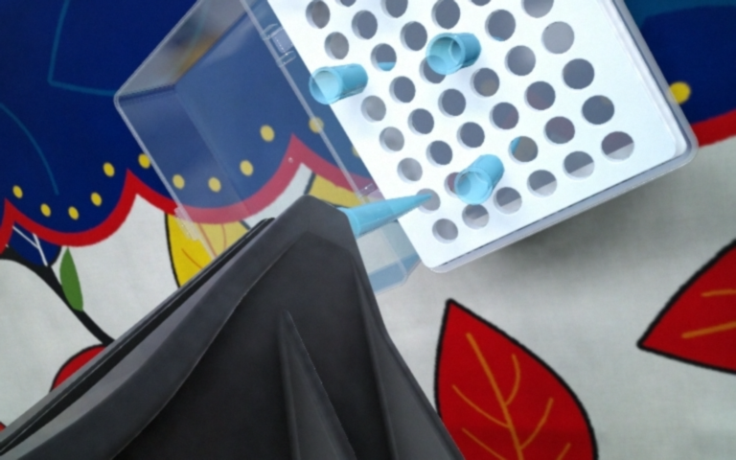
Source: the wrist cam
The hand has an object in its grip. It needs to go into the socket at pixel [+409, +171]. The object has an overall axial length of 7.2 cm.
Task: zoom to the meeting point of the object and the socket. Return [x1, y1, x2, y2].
[390, 130, 500, 240]
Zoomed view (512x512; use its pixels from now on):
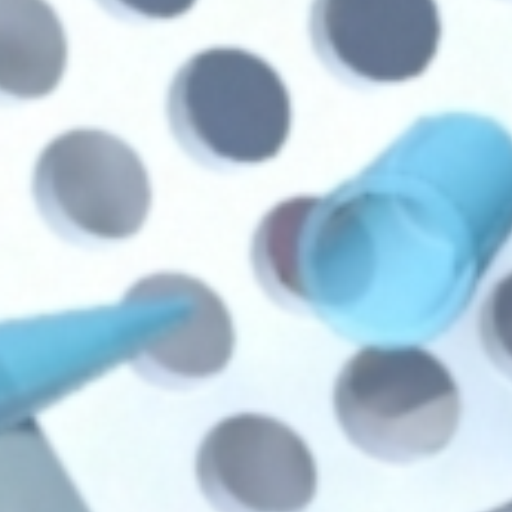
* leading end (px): x=184, y=308
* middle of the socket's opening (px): x=90, y=192
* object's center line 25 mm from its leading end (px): x=20, y=367
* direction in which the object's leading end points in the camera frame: [0.45, -0.18, 0.87]
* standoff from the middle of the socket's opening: 2.2 mm
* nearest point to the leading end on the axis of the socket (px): x=78, y=201
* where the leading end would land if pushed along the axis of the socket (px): x=195, y=298
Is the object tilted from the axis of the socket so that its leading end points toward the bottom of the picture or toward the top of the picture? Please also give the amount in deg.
down, 8°
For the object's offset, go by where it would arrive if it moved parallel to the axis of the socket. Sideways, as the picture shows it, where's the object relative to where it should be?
Too far right
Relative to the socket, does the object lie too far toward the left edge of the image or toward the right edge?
It lies too far toward the right edge.
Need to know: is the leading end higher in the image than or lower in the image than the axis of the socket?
lower
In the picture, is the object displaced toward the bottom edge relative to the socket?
Yes
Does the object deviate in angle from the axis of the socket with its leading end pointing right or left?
right
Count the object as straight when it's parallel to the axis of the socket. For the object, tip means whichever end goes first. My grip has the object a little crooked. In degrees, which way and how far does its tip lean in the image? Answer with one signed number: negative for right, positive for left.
-4°
